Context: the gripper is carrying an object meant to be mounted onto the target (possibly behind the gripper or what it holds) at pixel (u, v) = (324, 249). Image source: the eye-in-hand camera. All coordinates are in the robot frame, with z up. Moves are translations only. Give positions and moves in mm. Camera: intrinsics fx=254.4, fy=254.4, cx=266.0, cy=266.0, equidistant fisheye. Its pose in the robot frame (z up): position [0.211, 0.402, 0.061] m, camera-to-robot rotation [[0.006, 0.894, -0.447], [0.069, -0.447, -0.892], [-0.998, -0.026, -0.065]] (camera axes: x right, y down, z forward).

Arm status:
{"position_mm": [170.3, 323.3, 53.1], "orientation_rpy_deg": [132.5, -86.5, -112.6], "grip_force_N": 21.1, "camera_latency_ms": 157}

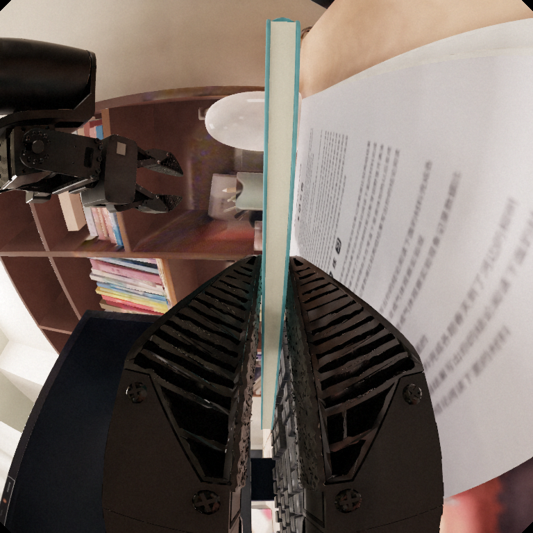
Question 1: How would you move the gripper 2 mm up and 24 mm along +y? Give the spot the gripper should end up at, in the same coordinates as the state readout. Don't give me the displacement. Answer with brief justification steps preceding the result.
Now at [170.3, 323.3, 53.1]
Move by [0.0, 24.0, 2.0]
x: 170.3 + 0.0 = 170.3
y: 323.3 + 24.0 = 347.3
z: 53.1 + 2.0 = 55.1
Answer: [170.3, 347.3, 55.1]
